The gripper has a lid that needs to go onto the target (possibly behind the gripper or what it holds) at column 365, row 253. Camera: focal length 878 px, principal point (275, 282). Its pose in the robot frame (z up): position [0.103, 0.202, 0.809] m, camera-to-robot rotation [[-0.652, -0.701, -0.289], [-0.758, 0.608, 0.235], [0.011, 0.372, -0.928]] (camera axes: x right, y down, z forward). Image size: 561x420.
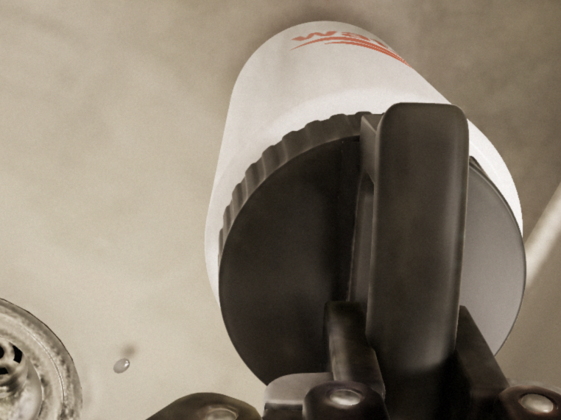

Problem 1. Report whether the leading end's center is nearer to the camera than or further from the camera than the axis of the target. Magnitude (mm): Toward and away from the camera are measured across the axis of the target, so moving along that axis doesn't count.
12.6 mm nearer
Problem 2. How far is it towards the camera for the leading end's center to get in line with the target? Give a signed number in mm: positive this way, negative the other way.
-12.6
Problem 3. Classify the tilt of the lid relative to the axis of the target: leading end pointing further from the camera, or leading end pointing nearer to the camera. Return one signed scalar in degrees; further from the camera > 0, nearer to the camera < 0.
-1
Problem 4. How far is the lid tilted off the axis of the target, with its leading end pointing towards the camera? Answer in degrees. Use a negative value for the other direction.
1
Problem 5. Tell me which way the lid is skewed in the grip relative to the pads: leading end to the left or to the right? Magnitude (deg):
1 deg left
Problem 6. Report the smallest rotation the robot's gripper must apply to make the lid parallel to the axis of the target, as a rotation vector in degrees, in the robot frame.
[-1, 1, 0]
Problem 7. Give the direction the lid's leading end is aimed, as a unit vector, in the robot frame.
[0.02, 0.01, -1.00]
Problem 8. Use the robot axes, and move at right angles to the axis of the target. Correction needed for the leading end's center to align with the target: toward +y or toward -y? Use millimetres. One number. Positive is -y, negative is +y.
-4.0
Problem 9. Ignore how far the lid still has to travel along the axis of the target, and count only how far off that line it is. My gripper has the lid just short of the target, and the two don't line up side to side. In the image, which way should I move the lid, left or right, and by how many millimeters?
Right, 0.9 mm
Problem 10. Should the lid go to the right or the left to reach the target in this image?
The right
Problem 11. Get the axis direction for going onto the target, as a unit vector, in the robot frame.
[0.00, 0.00, -1.00]
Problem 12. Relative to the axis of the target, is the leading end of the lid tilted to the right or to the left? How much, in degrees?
1 deg left
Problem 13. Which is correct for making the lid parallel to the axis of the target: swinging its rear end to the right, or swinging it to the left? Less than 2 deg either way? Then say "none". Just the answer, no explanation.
none
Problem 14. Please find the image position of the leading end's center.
(361, 252)
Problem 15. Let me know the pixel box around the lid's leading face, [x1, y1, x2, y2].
[218, 111, 503, 378]
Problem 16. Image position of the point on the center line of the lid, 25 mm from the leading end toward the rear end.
(375, 292)
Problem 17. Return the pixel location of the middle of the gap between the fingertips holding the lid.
(388, 347)
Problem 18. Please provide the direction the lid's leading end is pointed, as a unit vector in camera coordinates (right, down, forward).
[-0.03, -0.38, 0.93]
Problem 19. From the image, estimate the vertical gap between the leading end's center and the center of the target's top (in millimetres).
31.2
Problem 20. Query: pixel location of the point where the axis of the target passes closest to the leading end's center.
(378, 297)
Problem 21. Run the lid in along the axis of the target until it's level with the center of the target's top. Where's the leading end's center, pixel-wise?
(349, 214)
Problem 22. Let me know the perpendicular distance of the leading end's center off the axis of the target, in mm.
12.6
